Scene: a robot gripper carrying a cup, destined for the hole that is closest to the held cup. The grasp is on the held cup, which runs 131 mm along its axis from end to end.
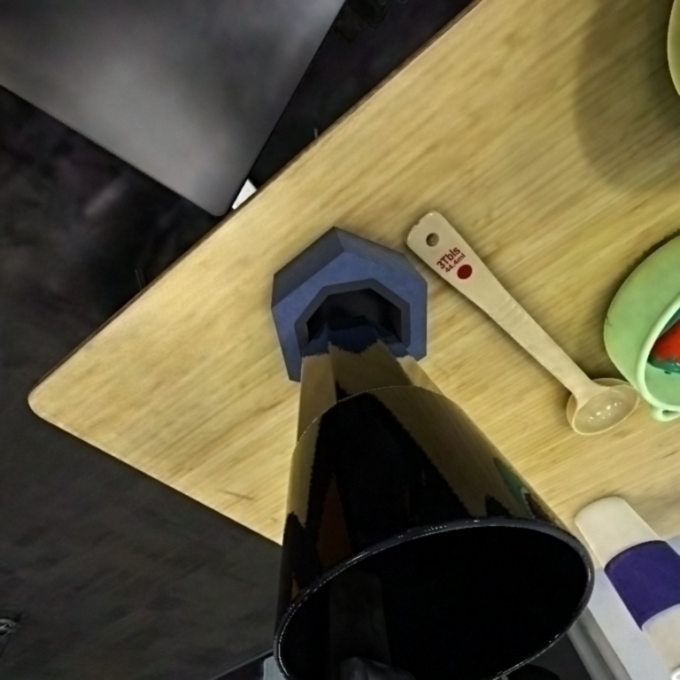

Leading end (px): [350, 358]
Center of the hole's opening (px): [354, 334]
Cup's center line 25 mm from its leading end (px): [358, 383]
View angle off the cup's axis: 30.9 degrees
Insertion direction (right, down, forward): [-0.13, -0.53, 0.84]
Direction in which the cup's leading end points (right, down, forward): [-0.13, -0.44, 0.89]
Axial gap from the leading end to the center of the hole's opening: 23 mm
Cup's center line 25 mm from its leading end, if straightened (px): [358, 387]
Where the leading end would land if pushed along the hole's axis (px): [345, 337]
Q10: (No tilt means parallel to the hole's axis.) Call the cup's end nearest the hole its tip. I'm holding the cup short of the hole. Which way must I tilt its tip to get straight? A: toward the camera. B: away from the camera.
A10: A
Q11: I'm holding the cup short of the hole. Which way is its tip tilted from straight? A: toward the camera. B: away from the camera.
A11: B
